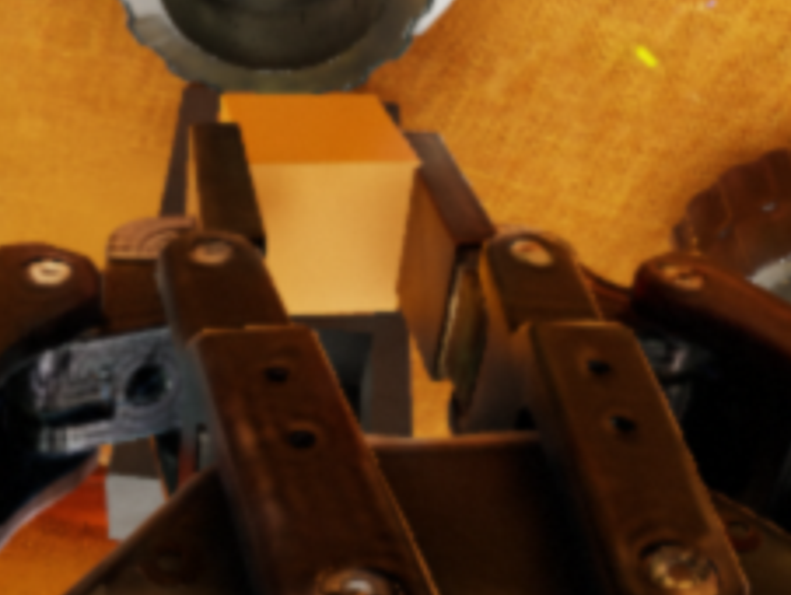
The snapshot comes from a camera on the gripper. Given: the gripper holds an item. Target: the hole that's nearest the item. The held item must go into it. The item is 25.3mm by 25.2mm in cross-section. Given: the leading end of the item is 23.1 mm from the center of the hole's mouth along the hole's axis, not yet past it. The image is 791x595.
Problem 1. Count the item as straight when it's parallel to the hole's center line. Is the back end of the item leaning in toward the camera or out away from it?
away
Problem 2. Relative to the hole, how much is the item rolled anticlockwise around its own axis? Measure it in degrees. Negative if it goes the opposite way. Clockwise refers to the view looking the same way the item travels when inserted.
+12.6
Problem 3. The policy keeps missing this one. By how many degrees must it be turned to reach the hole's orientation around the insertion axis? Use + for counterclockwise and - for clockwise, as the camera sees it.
-12.6°
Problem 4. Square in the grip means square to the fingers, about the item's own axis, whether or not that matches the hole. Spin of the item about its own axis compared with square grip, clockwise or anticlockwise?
anticlockwise
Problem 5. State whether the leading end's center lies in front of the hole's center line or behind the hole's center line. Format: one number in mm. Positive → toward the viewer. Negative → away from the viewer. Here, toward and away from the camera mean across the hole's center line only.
-6.0
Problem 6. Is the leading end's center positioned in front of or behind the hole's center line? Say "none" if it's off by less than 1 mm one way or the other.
behind
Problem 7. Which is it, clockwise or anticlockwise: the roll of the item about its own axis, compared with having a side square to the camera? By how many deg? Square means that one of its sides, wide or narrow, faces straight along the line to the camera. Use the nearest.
15.1 deg anticlockwise
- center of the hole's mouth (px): [287, 390]
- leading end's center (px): [300, 271]
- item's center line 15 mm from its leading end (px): [309, 187]
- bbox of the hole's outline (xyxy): [192, 318, 372, 467]
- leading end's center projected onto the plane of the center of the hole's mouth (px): [287, 363]
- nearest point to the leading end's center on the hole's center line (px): [300, 299]
